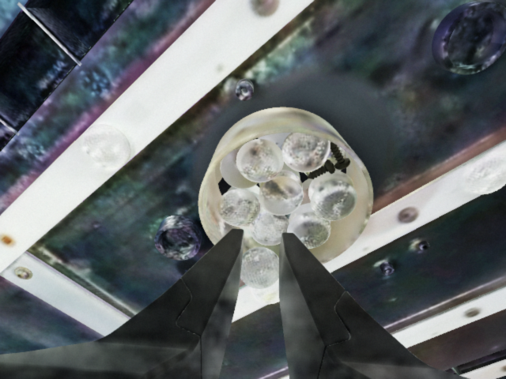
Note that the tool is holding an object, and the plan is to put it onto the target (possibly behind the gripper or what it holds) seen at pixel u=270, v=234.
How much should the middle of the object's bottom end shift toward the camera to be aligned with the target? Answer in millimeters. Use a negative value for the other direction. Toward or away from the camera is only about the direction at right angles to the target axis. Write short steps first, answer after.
Leading end at (259, 266), target at (270, 234)
Gap along the axis ≈ 8.2 mm
Pushed straight on, it lands at (259, 251)
Its miss has a component of 16.5 px away from the camera
Scale that way ≈ 2.02 px/mm
Offset = 16.5 / 2.02 = 8.2 mm
Answer: 8.2

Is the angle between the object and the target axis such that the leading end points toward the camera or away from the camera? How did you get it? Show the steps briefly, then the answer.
If it were straight, the object would be seen about 46° from end-on
It's seen about 24° from end-on
Its back end leans 46 - 24 = 22° toward the camera, so its leading end points away from the camera
Answer: Away

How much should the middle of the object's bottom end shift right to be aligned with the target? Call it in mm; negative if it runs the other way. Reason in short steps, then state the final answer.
Leading end at (259, 266), target at (270, 234)
Gap along the axis ≈ 8.2 mm
Pushed straight on, it lands at (259, 251)
Its miss has a component of 11.8 px left
Scale that way ≈ 2.66 px/mm
Offset = 11.8 / 2.66 = 4.4 mm
Answer: 4.4
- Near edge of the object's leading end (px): (258, 246)
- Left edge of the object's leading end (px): (237, 267)
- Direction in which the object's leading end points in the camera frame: [0.01, -0.17, 0.99]
